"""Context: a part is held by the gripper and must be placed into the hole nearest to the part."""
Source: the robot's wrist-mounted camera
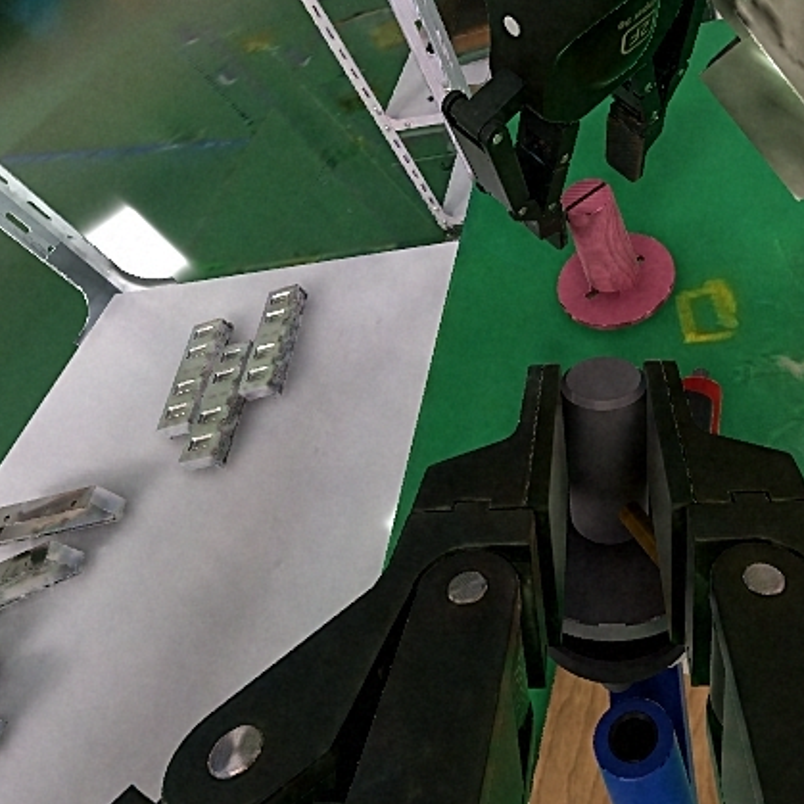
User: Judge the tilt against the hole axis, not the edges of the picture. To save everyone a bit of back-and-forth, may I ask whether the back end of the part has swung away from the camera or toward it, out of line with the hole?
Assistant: Toward
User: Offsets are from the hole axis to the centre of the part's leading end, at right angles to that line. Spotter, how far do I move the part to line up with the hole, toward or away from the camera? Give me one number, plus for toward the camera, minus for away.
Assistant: +10 mm
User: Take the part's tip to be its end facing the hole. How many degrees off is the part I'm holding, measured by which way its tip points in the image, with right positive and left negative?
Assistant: -9.2°
